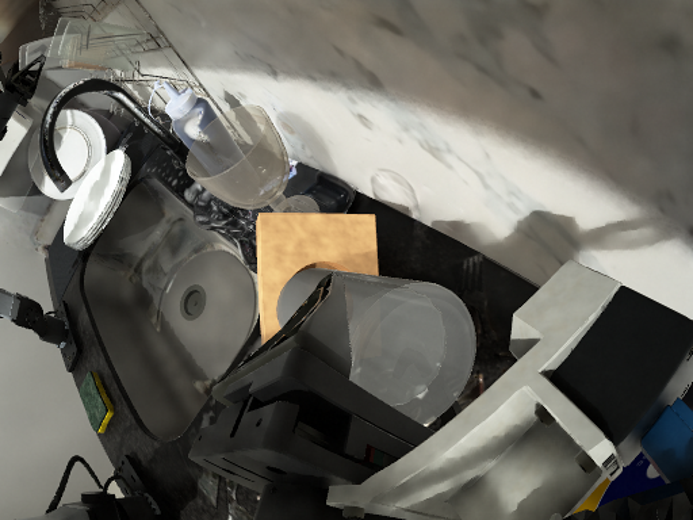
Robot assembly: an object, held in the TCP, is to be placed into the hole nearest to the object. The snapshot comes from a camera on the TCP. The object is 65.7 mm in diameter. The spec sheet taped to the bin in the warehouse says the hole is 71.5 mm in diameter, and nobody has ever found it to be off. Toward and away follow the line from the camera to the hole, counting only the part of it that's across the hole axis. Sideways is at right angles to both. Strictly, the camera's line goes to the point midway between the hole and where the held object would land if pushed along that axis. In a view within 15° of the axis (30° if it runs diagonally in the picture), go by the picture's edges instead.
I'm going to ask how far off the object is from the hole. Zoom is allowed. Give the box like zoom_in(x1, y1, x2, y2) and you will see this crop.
zoom_in(140, 110, 440, 410)
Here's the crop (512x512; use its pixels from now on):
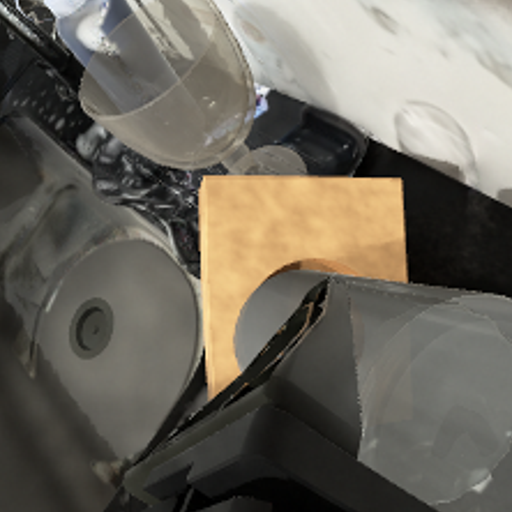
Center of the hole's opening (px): x=316, y=333
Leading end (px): x=303, y=339
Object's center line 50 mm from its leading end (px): x=339, y=359
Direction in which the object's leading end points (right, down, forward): [-0.37, 0.00, 0.93]
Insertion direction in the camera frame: [-0.34, 0.06, 0.94]

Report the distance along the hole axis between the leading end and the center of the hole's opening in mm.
Hard to tell at this size: about 0 to 19 mm. A closer look would settle it.
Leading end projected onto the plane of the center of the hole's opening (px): x=300, y=338

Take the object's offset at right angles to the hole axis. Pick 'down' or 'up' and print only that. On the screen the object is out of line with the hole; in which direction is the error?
down

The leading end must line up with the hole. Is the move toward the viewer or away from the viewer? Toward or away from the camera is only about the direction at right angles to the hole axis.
Away

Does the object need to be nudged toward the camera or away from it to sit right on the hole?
Away from it

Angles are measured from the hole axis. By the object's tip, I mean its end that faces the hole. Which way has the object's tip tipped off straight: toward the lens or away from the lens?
Toward the lens, by 3°.

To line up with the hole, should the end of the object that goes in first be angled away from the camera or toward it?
away

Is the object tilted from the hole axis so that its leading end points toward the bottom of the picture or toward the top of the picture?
Up

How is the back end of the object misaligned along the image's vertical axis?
Tilted down
